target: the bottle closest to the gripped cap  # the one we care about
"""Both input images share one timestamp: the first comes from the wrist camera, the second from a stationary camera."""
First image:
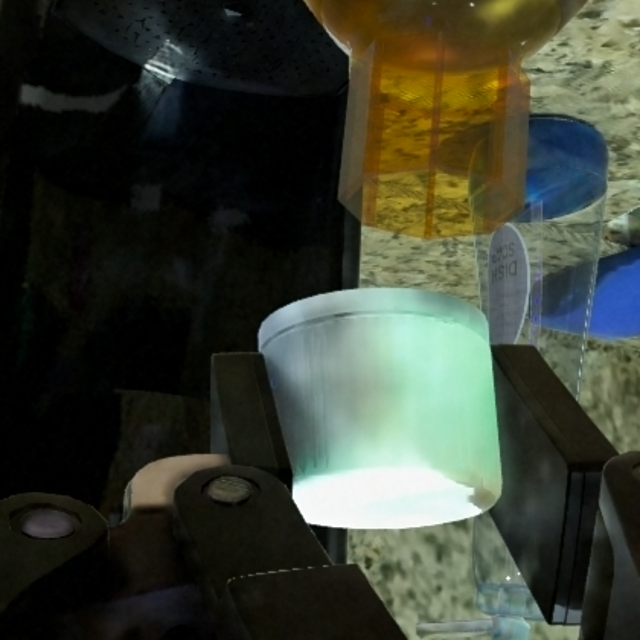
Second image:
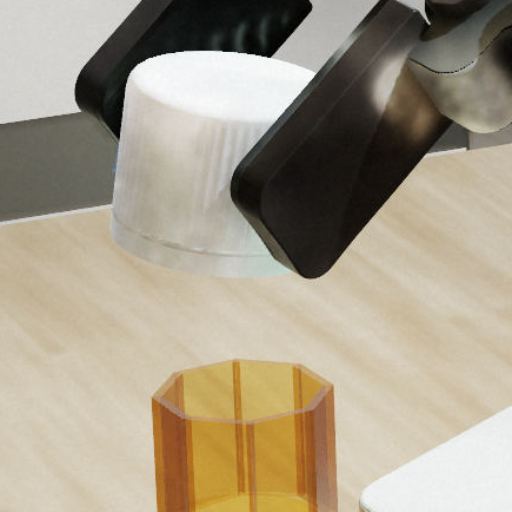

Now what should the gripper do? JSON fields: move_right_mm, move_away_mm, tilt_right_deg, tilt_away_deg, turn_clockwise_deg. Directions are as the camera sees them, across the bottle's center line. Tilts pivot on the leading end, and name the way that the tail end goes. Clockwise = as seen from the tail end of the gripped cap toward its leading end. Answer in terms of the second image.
{"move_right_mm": 2.7, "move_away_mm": -6.9, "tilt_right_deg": -8, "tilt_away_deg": 2, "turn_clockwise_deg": 0}
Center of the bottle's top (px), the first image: [429, 204]
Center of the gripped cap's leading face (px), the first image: [371, 331]
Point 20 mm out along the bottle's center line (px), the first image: [419, 333]
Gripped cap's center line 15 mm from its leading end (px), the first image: [375, 434]
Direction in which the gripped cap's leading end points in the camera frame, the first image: [0.02, -0.92, 0.39]
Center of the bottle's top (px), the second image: [242, 390]
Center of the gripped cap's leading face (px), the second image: [217, 239]
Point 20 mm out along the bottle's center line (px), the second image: [236, 262]
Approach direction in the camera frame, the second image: [0.03, 0.95, 0.32]
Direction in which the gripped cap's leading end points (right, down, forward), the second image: [-0.11, 0.93, 0.34]
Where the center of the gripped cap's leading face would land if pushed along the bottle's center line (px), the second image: [223, 374]
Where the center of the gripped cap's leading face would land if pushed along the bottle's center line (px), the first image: [383, 192]
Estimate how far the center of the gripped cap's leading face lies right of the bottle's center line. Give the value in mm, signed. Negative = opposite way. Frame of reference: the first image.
-6.7
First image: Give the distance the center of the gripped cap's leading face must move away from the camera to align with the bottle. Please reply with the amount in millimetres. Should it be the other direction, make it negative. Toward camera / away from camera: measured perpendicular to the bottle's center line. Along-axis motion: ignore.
+3.2
